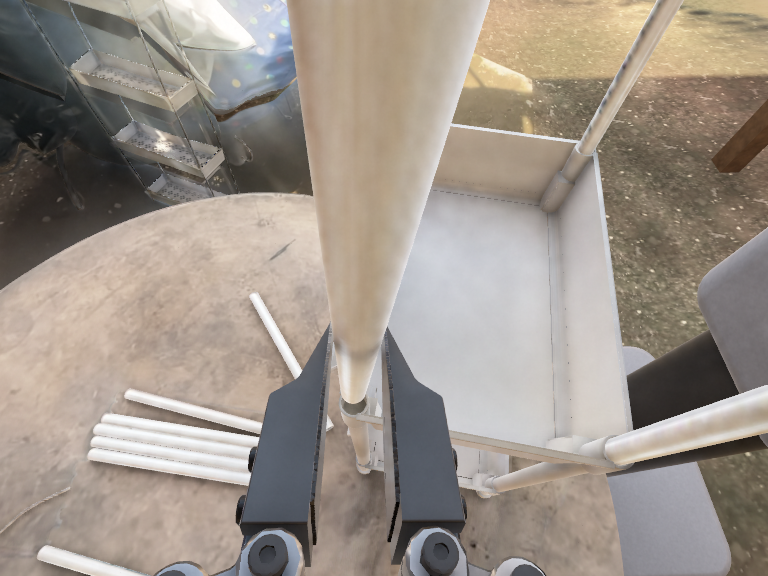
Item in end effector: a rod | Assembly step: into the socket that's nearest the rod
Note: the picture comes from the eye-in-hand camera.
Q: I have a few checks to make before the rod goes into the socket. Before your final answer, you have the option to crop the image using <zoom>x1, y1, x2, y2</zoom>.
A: <zoom>290, 320, 400, 430</zoom>
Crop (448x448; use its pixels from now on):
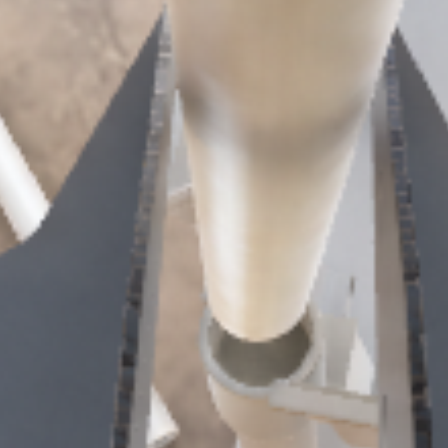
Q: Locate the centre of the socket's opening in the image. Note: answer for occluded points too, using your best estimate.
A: (260, 333)
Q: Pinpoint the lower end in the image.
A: (258, 288)
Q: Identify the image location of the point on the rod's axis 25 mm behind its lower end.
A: (260, 261)
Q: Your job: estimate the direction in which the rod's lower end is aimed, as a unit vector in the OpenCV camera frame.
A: [-0.08, 0.37, 0.93]
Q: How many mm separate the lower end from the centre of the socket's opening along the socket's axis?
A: Hard to tell when looking along the axis: probably 7 to 33 mm. A look from the side would help.
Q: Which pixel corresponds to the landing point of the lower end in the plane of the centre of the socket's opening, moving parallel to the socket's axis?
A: (262, 313)
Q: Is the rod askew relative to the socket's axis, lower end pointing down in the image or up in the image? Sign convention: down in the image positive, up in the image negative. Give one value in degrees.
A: -8
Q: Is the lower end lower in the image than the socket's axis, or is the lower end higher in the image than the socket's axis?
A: Higher
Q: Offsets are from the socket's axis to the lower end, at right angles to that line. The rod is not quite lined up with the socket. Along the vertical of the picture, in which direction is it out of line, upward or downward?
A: Upward
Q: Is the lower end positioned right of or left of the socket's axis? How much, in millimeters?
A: 0.1 mm right
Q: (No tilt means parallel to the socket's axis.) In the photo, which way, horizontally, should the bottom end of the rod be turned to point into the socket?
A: Right
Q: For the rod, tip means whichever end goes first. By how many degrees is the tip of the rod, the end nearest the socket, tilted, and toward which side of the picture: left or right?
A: 3° to the left
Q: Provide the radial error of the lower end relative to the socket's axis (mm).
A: 3.0
